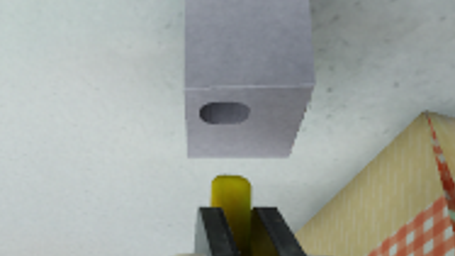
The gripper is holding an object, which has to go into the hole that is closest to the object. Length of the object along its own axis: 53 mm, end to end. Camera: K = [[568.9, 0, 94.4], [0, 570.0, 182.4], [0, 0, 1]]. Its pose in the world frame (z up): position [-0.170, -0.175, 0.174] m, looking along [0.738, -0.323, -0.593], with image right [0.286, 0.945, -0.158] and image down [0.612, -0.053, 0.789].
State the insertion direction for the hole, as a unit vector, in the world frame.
[-0.29, 0.00, -0.96]
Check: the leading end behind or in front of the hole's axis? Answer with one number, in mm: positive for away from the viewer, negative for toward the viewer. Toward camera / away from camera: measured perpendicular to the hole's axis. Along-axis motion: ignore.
-5.9
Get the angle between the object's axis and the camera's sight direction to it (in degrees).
69
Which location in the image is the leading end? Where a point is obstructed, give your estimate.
[231, 178]
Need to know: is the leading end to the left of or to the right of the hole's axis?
right
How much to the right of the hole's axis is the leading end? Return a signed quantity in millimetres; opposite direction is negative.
1.9
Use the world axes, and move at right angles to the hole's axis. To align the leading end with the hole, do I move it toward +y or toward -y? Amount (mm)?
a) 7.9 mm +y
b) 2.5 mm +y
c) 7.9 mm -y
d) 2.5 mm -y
d
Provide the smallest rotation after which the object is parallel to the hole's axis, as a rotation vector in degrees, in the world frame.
[-1, 0, 0]
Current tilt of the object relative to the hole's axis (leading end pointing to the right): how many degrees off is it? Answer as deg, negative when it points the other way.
1
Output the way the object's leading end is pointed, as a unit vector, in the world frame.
[-0.29, 0.02, -0.96]
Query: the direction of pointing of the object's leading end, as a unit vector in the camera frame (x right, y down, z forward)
[0.09, -0.93, 0.35]
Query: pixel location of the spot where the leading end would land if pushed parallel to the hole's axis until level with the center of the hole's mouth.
[229, 105]
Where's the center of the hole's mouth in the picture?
[224, 113]
